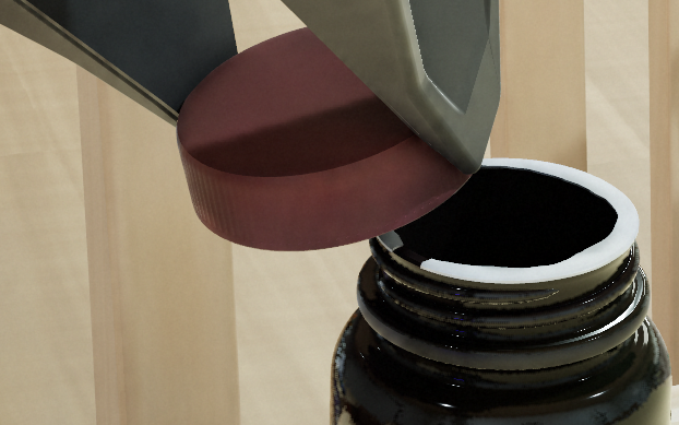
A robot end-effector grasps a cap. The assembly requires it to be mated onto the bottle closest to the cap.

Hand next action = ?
Tilt the cap's top 13° right and 5° away from the camera, pivoting on its lower end. Shift the cap 22.5 mm right and 3.9 mm towards the camera. Then push it straight on.

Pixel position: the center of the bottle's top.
(505, 215)

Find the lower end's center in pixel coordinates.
(339, 165)

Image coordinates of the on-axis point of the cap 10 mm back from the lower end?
(322, 103)

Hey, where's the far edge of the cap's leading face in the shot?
(340, 89)

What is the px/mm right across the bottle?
7.4

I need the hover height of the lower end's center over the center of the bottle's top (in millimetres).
5.2

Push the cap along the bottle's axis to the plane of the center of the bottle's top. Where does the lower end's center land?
(339, 200)

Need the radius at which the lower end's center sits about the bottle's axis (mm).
22.8
